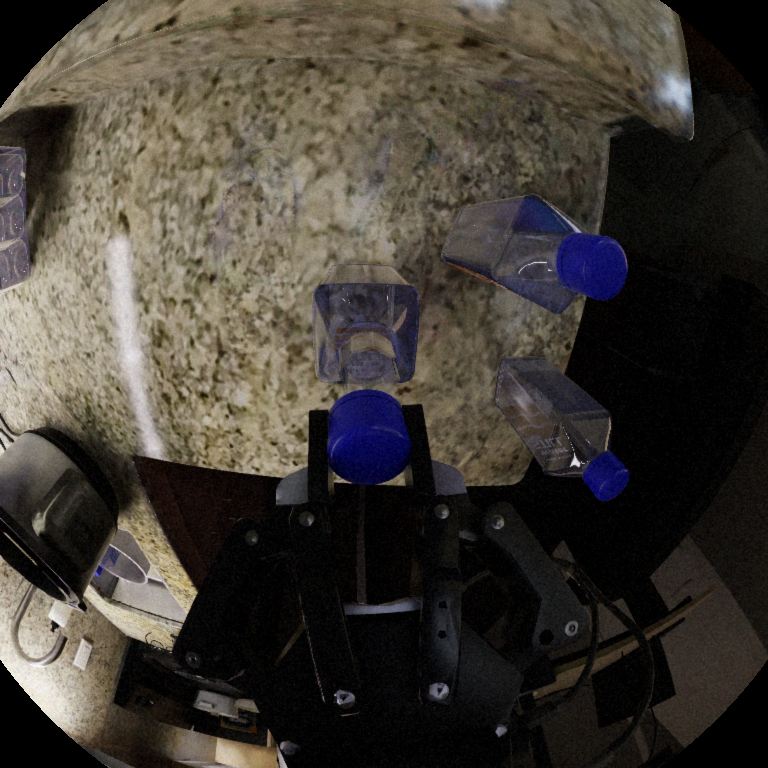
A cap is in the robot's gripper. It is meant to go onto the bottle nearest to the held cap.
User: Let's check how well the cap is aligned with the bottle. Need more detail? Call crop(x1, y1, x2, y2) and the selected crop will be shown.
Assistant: crop(270, 300, 490, 520)
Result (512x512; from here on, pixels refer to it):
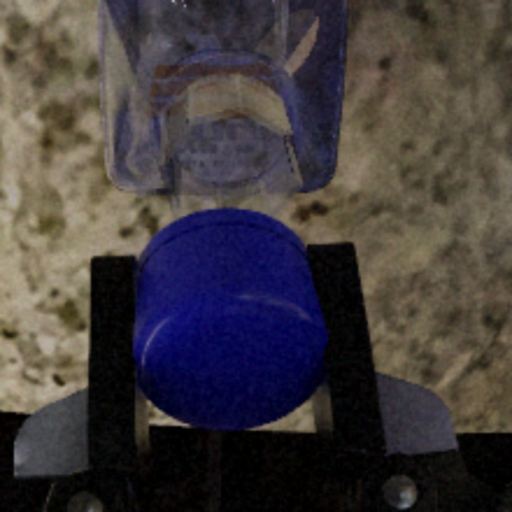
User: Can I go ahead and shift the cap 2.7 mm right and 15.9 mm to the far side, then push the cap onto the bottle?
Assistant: Not yet. That move goes the wrong way. Swing the cap's back end 6° to the near side, pivoting on its leading end. Move the cap 2.7 mm right and 15.9 mm to the near side. Then slide it straight on.
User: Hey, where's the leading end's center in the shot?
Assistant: (224, 283)
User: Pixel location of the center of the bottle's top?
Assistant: (231, 175)
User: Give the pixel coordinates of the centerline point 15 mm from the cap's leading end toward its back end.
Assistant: (229, 341)
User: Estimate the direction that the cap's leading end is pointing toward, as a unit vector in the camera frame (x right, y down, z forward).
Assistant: [-0.10, -0.53, 0.84]
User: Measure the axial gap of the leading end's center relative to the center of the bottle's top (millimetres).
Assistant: 10.4 mm
